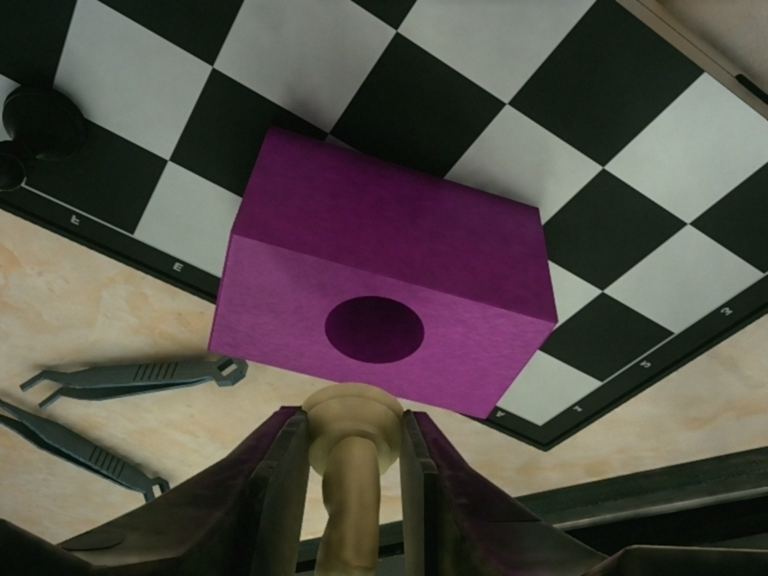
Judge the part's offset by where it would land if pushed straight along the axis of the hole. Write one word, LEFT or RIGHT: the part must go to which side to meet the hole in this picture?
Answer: RIGHT

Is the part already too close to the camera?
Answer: Yes

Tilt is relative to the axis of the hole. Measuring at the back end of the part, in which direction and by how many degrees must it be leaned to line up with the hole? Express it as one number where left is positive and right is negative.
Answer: +3°

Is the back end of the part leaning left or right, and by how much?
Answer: Right, 3°

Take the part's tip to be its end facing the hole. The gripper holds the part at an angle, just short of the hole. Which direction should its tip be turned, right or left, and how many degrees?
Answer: Right, 3 degrees

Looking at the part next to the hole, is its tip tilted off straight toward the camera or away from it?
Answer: Its tip is tilted off away from the camera.

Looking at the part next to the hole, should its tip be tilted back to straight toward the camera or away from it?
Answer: Its tip should be tilted back toward the camera.
